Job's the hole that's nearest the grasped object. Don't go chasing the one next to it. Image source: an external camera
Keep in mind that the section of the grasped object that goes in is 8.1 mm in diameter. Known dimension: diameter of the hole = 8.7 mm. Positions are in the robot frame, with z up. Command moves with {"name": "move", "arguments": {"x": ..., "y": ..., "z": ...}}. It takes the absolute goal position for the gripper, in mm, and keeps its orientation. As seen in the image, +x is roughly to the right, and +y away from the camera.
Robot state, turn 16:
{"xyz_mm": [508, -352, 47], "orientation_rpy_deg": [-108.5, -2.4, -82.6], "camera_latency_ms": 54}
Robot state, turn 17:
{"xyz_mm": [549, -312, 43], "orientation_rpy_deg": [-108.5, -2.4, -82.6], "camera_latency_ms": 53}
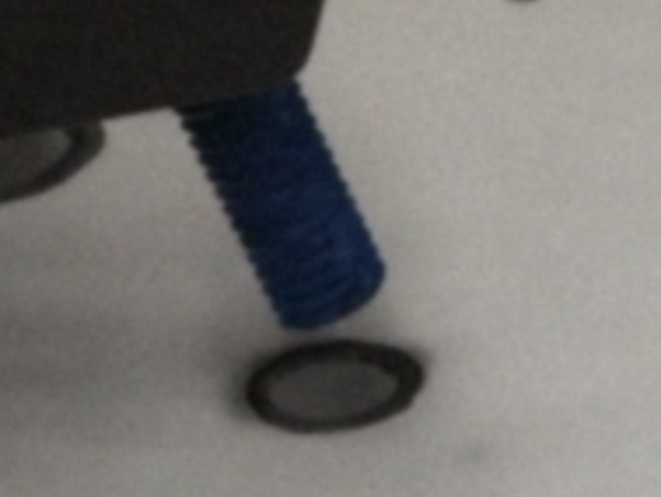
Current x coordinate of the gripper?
549 mm

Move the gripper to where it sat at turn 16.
{"name": "move", "arguments": {"x": 508, "y": -352, "z": 47}}

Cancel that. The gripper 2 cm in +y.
{"name": "move", "arguments": {"x": 549, "y": -292, "z": 43}}

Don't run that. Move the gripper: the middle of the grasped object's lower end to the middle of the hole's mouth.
{"name": "move", "arguments": {"x": 549, "y": -316, "z": 39}}
